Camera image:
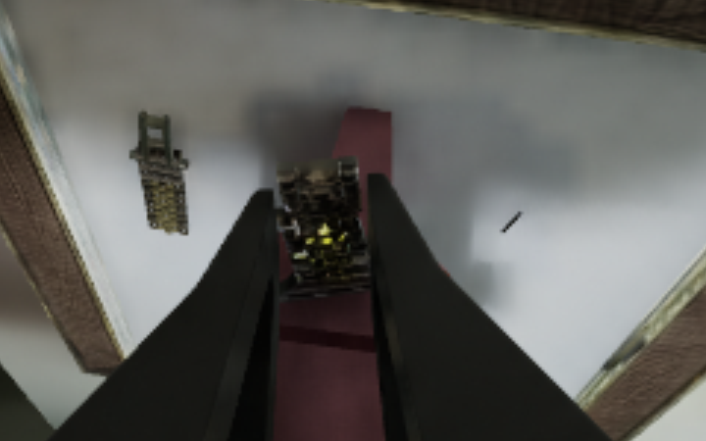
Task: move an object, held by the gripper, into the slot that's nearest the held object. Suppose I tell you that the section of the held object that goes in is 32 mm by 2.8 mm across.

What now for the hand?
Swing the object's back end 9° right and 6° to the near side, pivoting on its leading end. Roll it 11° clockwise, as seen from its back end. Move the object 2 mm left and 5 mm to the near side. Then guide it straight in.

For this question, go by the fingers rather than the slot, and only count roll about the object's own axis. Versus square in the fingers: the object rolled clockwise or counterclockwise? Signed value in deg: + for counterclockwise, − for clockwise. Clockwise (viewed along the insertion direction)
1

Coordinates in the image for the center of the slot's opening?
[334, 339]

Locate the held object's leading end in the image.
[342, 290]

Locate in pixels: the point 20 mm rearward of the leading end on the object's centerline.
[321, 231]

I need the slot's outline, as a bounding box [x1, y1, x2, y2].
[257, 322, 414, 356]

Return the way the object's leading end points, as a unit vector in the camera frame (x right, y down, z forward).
[0.24, 0.66, 0.71]

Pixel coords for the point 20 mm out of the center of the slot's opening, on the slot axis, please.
[330, 295]

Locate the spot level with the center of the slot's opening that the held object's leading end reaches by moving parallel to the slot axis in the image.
[344, 315]
